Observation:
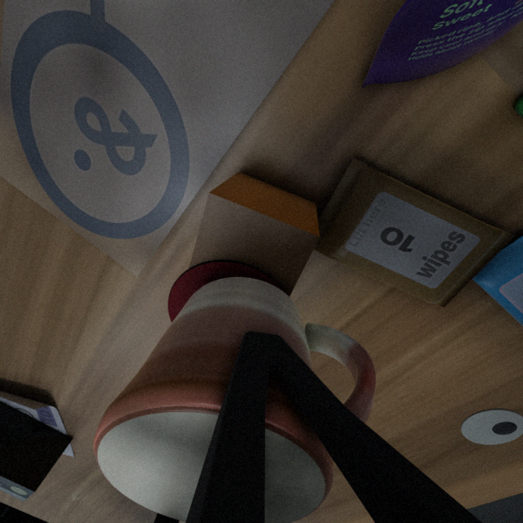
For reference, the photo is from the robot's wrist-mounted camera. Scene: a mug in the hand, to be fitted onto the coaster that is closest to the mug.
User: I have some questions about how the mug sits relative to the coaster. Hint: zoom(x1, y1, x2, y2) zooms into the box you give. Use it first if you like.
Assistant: zoom(150, 200, 410, 460)
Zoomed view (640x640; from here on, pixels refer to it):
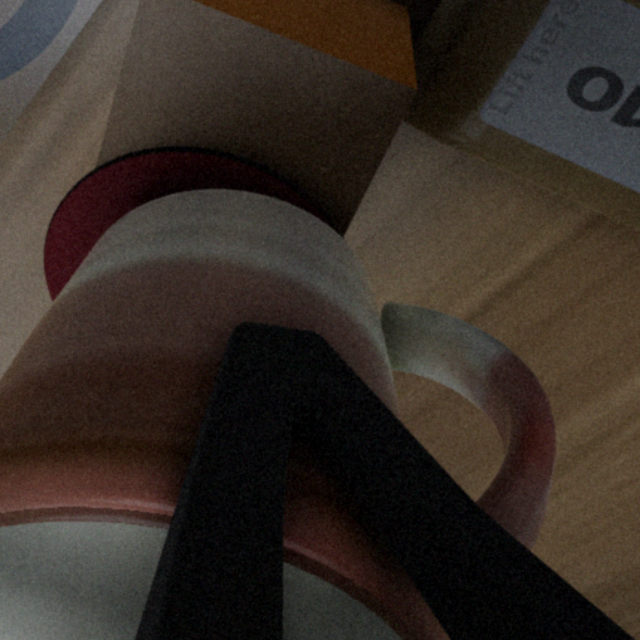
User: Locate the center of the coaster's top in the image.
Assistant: (197, 293)
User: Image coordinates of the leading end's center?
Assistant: (228, 309)
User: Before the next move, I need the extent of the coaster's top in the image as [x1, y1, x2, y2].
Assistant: [43, 149, 359, 408]
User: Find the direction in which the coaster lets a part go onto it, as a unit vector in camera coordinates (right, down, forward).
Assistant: [0.13, -0.45, 0.88]
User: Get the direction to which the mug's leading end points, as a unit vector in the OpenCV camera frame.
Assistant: [0.08, -0.47, 0.88]
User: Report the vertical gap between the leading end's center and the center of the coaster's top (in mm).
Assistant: 13 mm
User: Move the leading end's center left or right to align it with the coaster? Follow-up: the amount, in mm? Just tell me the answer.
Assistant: Left, 9 mm
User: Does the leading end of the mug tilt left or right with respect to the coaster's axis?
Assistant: Left
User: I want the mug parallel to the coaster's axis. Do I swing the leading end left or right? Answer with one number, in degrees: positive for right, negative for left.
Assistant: 3
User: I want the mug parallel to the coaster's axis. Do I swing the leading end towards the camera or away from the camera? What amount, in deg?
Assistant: 0 degrees
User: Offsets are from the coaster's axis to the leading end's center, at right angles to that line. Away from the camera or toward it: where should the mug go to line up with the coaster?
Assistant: Away from it
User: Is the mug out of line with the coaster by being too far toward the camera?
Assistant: Yes
